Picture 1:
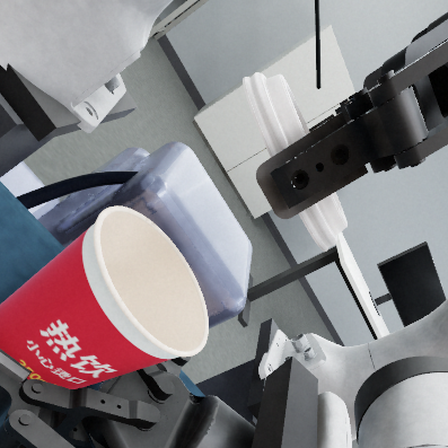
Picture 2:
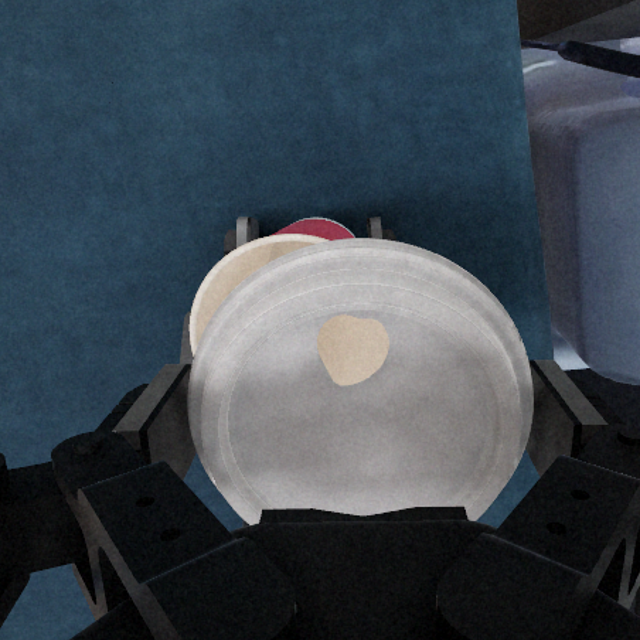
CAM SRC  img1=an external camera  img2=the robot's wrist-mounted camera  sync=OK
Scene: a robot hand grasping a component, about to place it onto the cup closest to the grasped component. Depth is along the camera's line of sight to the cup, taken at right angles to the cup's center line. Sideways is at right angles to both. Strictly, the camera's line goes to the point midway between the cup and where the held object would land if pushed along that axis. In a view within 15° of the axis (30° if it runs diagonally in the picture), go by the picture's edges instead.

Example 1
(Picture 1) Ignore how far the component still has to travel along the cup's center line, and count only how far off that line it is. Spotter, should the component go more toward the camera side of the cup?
Yes

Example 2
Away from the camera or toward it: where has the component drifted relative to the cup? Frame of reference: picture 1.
Away from it

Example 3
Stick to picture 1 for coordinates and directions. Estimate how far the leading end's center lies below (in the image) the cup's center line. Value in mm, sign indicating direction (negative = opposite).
-15.5

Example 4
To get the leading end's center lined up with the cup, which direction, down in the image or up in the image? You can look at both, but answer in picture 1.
down

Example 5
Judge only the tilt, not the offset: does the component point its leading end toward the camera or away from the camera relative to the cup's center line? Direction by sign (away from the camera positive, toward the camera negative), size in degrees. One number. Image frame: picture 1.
-0.7

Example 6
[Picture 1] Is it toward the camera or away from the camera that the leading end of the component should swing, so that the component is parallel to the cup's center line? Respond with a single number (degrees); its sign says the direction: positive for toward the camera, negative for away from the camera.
-0.7

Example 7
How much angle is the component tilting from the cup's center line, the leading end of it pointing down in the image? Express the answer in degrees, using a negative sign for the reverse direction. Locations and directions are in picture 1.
-0.2
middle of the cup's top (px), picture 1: (161, 281)
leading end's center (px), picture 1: (289, 170)
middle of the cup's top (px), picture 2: (295, 339)
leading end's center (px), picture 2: (361, 405)
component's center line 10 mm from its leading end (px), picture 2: (361, 426)
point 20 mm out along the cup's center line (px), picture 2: (288, 361)
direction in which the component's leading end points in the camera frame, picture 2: [-0.02, -0.34, 0.94]
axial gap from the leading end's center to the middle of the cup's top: 76.3 mm
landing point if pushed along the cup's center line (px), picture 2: (362, 306)
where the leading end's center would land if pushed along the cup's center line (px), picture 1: (162, 243)

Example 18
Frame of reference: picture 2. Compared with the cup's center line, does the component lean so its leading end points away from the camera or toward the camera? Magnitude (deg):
toward, 0.2 deg
